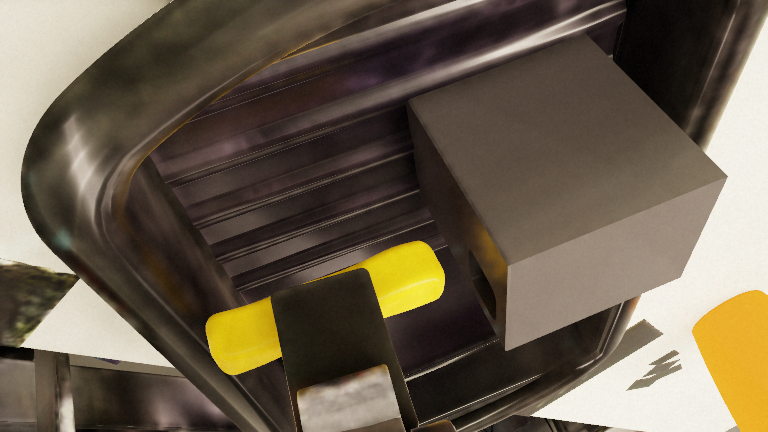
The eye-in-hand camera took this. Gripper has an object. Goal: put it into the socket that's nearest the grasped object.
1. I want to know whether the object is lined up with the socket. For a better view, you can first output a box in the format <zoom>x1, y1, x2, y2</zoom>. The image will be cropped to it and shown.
<zoom>330, 130, 590, 390</zoom>
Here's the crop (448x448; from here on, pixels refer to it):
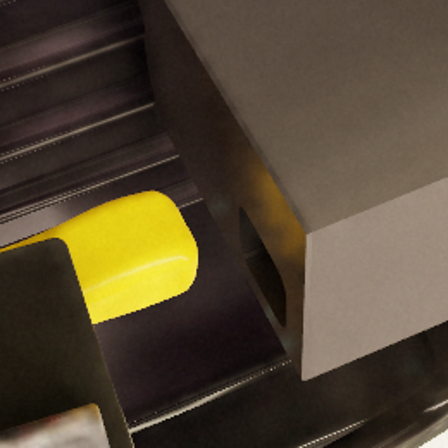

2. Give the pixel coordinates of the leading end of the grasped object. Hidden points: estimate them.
[187, 234]

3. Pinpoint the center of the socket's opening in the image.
[262, 268]

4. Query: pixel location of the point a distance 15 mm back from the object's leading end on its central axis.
[82, 273]

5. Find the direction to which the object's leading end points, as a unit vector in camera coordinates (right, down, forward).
[0.93, -0.33, 0.16]

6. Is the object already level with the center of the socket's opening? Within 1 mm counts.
No

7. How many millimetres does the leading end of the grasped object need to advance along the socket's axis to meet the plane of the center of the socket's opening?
8.3 mm

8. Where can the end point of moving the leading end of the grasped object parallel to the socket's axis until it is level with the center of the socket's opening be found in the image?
[243, 211]

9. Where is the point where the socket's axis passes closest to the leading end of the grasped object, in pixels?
[206, 290]

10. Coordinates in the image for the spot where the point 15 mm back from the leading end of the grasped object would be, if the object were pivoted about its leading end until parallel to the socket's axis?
[82, 276]

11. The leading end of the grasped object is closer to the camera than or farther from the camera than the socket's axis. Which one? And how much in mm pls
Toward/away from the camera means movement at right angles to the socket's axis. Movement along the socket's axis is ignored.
Closer, 3.2 mm

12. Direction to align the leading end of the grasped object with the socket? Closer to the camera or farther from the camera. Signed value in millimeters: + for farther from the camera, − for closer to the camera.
3.2

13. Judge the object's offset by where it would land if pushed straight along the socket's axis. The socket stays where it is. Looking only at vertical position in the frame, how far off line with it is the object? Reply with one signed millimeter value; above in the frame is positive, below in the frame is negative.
+7.9 mm

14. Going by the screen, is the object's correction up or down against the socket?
The correction is down on the screen.

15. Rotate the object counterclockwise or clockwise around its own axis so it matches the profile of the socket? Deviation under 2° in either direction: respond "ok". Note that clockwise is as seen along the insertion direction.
Counterclockwise

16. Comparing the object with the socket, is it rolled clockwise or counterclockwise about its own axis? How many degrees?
Clockwise, 6°

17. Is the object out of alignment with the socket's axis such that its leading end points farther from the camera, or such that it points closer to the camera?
Farther

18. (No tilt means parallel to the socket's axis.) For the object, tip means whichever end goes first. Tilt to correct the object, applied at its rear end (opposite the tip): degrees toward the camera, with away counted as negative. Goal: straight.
-4°

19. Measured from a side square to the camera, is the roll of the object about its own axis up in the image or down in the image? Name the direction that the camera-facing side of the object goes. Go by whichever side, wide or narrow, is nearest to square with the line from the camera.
Up
